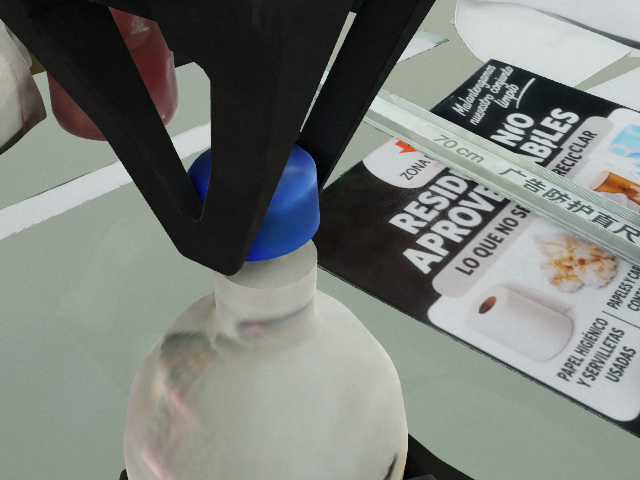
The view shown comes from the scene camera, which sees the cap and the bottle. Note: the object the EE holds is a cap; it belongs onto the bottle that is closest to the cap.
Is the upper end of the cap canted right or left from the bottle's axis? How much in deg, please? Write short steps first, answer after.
Bottom at (257, 222)
10 mm back along its center line: (252, 185)
If it were straight, that would be at (256, 186)
The difference has a component of 4.3 px left
At about 4.61 px/mm, that's 4.3 / 4.61 = 0.9 mm
Its upper end leans asin(0.9 / 10) = 5° that way, so its bottom points right
So: Left, 5 degrees
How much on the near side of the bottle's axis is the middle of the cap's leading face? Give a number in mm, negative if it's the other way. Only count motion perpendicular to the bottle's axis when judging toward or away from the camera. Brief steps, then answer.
Bottom at (257, 222), bottle at (265, 253)
Gap along the axis ≈ 7.9 mm
Pushed straight on, it lands at (258, 249)
Its miss has a component of 4.1 px to the far side
Scale that way ≈ 2.75 px/mm
Offset = 4.1 / 2.75 = 1.5 mm
So: -1.5
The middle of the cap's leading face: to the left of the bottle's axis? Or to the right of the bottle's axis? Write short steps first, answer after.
Bottom at (257, 222), bottle at (265, 253)
Gap along the axis ≈ 7.9 mm
Pushed straight on, it lands at (258, 249)
Its miss has a component of 7.0 px left
Scale that way ≈ 4.33 px/mm
Offset = 7.0 / 4.33 = 1.6 mm
So: Left
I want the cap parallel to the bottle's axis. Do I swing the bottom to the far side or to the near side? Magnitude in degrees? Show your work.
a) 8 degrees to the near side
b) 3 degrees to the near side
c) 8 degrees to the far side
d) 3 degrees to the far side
If it were straight, the cap would be seen about 53° from end-on
It's seen about 56° from end-on
Its upper end leans 56 - 53 = 3° to the far side, so its bottom points to the near side
So: d
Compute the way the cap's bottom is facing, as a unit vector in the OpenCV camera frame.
[0.06, 0.80, 0.59]
